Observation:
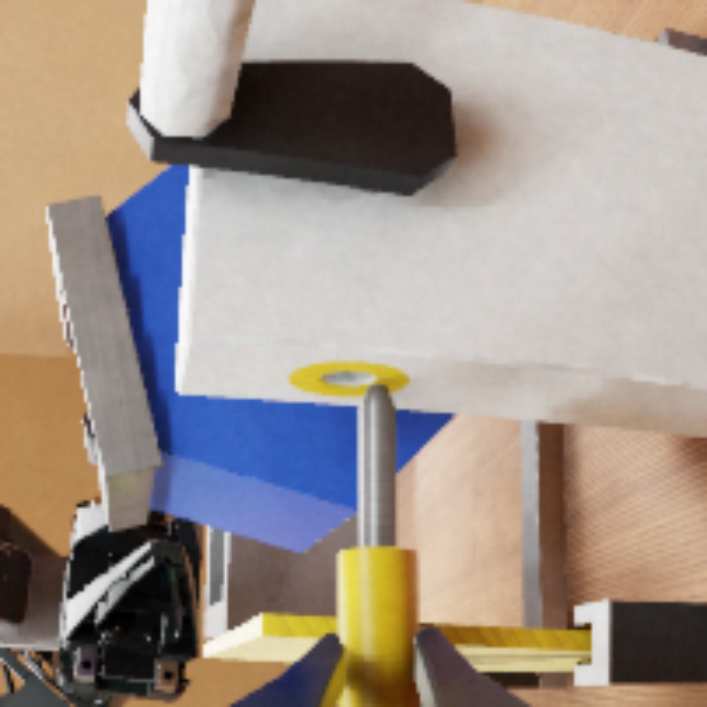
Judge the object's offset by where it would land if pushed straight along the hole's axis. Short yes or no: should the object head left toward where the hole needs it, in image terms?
Yes
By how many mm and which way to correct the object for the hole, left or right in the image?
6.1 mm left
